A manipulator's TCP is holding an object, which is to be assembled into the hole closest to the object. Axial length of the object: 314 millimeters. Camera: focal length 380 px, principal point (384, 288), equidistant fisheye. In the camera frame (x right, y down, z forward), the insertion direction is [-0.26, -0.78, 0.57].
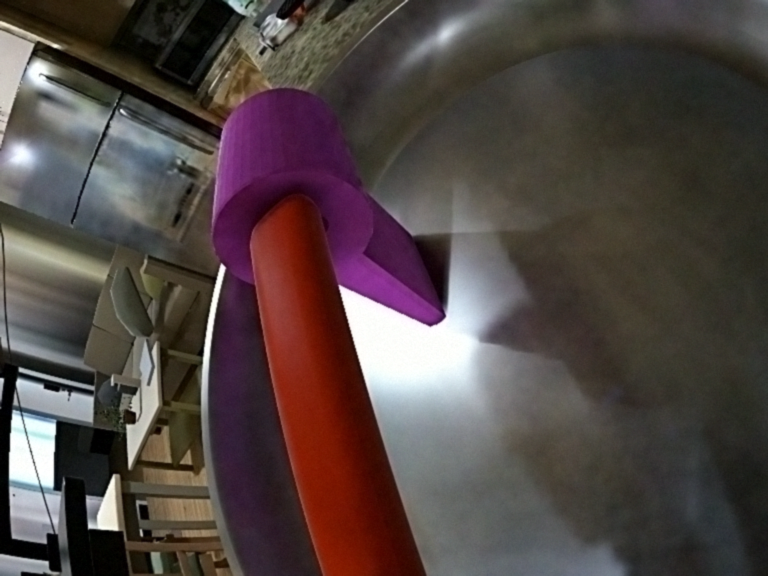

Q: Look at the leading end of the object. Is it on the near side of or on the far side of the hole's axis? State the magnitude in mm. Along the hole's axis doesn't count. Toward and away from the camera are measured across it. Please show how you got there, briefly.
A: Leading end at (281, 210), hole at (294, 238)
Gap along the axis ≈ 0.6 mm
Pushed straight in, it lands at (280, 209)
Its miss has a component of 31.0 px to the near side
Scale that way ≈ 3.24 px/mm
Offset = 31.0 / 3.24 = 9.6 mm
Final answer: 9.6 mm to the near side

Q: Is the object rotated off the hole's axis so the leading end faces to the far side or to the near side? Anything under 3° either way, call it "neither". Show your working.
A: Leading end at (281, 210)
50 mm back along its center line: (333, 444)
If it were straight, that would be at (320, 444)
The difference has a component of 2.5 px to the far side
At about 1.64 px/mm, that's 2.5 / 1.64 = 1.5 mm
Its tail end leans asin(1.5 / 50) = 2° that way, so its leading end points to the near side
Final answer: neither
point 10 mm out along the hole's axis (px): (299, 270)
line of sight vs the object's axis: 42°
